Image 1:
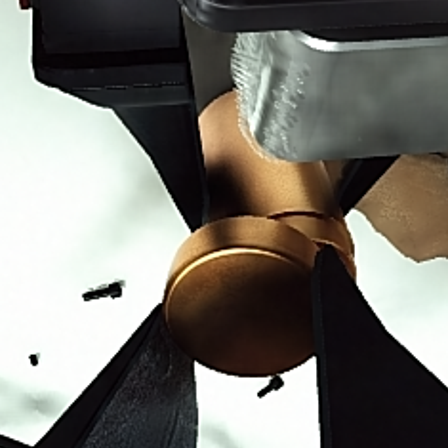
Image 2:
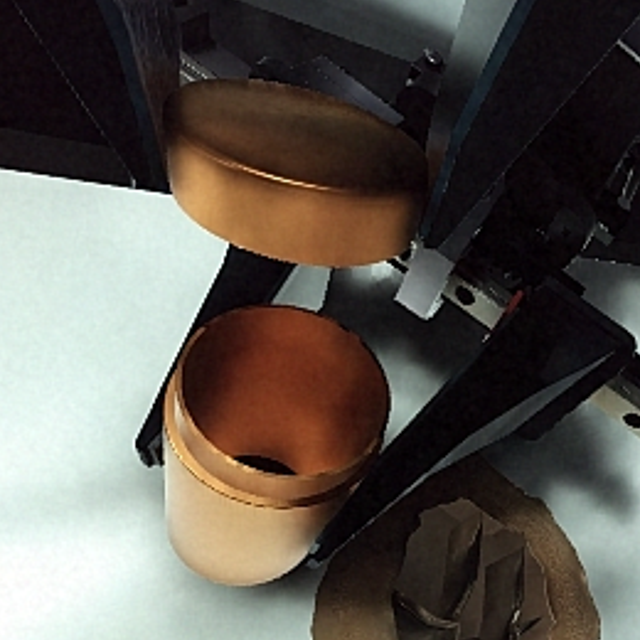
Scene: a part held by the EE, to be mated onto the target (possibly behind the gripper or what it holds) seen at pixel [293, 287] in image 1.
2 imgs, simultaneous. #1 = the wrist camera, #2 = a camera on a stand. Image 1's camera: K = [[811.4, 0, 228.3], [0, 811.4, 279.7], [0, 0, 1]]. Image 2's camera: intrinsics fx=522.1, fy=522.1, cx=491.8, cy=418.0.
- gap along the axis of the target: 15.1 mm

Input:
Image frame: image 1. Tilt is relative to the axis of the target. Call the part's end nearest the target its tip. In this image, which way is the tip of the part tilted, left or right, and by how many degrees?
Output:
Right, 11 degrees

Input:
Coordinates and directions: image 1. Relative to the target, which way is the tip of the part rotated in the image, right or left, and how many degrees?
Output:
Right, 11 degrees
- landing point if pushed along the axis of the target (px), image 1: (238, 236)
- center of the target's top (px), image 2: (293, 385)

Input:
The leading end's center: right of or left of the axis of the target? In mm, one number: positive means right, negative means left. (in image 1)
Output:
-9.0

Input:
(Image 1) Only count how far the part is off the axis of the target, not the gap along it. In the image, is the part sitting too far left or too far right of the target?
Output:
Left
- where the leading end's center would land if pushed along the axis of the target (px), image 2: (286, 272)
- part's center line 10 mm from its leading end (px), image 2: (308, 131)
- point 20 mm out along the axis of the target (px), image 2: (321, 302)
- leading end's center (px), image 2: (303, 202)
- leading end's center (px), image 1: (250, 285)

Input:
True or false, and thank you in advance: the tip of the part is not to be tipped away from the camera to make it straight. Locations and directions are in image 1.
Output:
True
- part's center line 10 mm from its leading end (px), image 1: (246, 316)

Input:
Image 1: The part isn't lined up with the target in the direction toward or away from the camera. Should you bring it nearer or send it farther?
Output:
Farther

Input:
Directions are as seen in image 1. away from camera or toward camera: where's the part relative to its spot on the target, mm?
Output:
toward camera, 20.2 mm

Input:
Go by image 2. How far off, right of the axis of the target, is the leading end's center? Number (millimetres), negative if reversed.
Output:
-5.5

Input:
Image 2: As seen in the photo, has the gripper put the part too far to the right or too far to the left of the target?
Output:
It has put it too far to the left.
